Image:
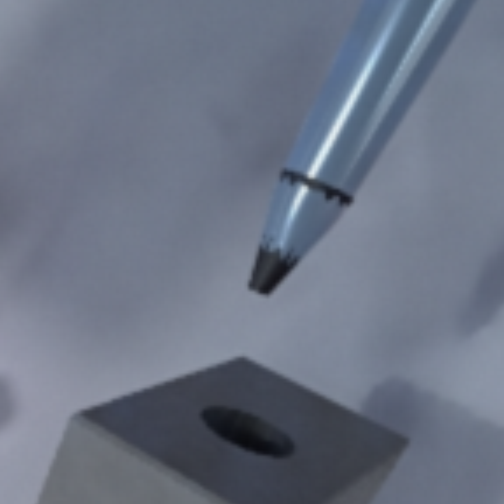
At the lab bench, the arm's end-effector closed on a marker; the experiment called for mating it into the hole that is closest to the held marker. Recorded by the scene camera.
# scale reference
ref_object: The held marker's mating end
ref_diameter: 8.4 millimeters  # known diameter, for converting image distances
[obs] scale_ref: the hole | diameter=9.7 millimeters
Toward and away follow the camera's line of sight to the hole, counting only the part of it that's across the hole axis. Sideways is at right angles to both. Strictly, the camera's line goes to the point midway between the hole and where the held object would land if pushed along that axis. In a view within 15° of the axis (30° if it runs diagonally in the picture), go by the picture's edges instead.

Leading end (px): [257, 292]
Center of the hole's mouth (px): [248, 431]
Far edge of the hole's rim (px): [254, 415]
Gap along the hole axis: 10.7 mm
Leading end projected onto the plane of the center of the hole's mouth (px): [210, 390]
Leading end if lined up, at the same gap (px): [302, 328]
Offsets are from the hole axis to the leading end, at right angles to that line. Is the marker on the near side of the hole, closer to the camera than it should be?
No
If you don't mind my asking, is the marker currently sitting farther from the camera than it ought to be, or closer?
farther
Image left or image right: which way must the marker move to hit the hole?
Image right
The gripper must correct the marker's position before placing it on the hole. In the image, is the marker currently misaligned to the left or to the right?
To the left
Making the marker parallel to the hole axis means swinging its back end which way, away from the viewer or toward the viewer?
Toward
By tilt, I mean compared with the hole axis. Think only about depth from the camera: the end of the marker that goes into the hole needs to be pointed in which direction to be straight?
Away from the camera
